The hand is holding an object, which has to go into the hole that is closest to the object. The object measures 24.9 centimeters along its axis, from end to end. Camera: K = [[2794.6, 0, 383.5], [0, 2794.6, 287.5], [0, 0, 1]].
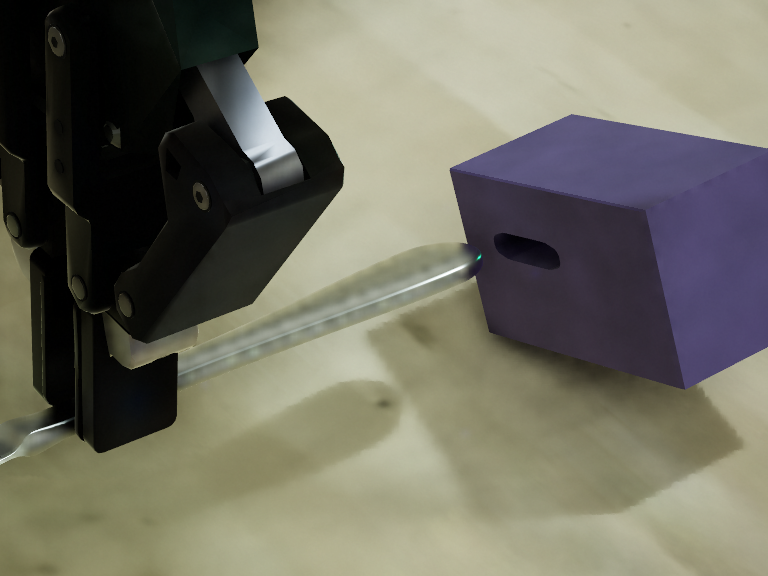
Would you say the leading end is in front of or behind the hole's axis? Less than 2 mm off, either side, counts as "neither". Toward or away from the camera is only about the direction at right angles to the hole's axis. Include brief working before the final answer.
Leading end at (471, 250), hole at (526, 251)
Gap along the axis ≈ 10.5 mm
Pushed straight in, it lands at (507, 233)
Its miss has a component of 10.2 px away from the viewer
Scale that way ≈ 2.17 px/mm
Offset = 10.2 / 2.17 = 4.7 mm
=> Behind

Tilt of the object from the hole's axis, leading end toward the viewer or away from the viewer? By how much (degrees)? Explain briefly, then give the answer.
If it were straight, the object would be seen about 61° from end-on
It's seen about 59° from end-on
Its back end leans 61 - 59 = 2° toward the viewer, so its leading end points away from the viewer
=> 2 degrees away

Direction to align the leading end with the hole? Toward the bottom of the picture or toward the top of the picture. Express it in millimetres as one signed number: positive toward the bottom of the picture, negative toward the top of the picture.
5.5

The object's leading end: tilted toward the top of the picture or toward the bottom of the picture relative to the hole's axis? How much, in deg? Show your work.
Leading end at (471, 250)
50 mm back along its center line: (293, 325)
If it were straight, that would be at (294, 332)
The difference has a component of 7.2 px toward the top of the picture
At about 4.49 px/mm, that's 7.2 / 4.49 = 1.6 mm
Its back end leans asin(1.6 / 50) = 2° that way, so its leading end points toward the bottom of the picture
=> 2 degrees down

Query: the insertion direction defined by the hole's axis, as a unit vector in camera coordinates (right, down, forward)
[0.81, -0.37, 0.46]

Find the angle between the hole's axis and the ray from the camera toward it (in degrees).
60

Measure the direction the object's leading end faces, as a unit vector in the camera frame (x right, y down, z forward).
[0.81, -0.34, 0.48]

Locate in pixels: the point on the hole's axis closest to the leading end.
(490, 267)
